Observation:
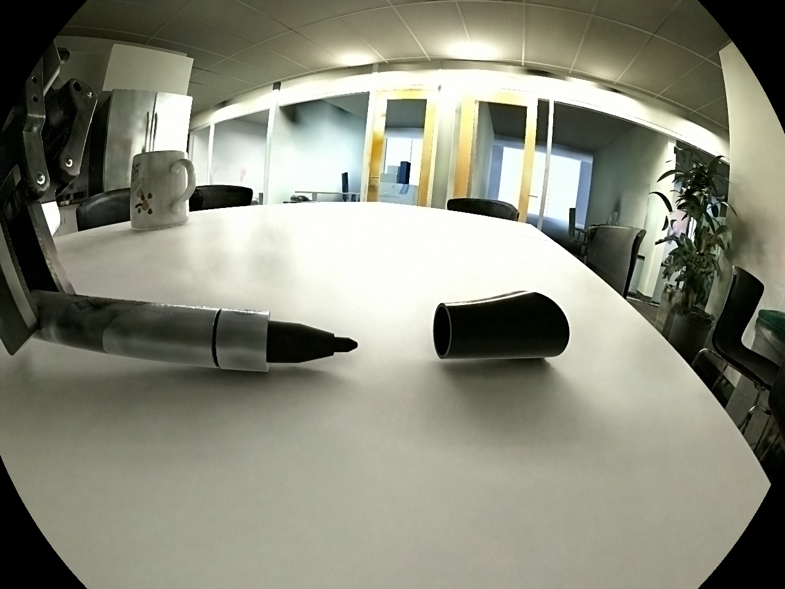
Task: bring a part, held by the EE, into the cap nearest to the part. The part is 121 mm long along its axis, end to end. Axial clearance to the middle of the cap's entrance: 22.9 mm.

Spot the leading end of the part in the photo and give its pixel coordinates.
[357, 344]
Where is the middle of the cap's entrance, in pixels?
[441, 330]
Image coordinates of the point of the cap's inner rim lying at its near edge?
[450, 330]
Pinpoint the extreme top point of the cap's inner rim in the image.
[441, 306]
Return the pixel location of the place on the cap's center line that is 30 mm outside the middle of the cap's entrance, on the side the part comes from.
[331, 330]
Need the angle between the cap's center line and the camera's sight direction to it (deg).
71
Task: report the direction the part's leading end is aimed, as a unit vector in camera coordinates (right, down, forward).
[0.94, 0.07, 0.34]
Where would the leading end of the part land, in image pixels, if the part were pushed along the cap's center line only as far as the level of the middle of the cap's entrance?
[439, 344]
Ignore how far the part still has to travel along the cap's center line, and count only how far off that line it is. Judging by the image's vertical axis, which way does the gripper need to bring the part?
Up
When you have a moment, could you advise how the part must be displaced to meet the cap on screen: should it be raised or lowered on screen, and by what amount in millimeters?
Raised, 4 mm
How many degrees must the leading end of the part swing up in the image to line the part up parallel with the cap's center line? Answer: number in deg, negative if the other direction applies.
1
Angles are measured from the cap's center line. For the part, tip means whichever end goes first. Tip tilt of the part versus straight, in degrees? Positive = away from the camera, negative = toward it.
+11°
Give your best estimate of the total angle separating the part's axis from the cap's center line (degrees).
11
